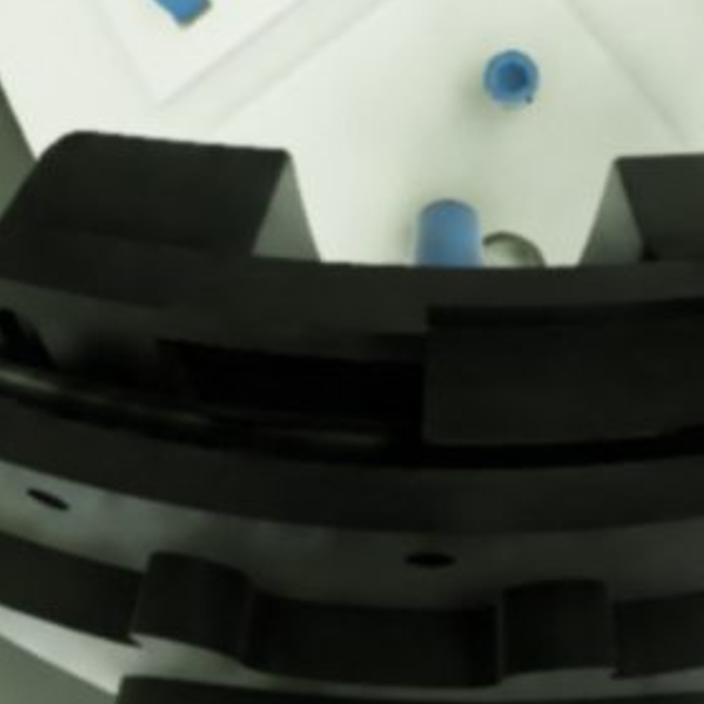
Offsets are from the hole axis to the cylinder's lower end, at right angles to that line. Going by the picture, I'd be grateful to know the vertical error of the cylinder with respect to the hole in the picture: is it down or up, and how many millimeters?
Up, 13.3 mm
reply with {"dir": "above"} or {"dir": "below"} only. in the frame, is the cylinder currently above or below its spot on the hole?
{"dir": "above"}
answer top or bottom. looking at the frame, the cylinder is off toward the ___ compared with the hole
top
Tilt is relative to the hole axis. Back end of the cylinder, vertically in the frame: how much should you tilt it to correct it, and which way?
28°, up
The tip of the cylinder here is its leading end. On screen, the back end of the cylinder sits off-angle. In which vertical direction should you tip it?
Up
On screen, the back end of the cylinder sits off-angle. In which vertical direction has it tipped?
Down
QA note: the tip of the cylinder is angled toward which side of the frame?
Left
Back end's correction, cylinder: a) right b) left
b
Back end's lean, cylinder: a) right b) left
a
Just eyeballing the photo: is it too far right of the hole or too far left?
It's too far left.
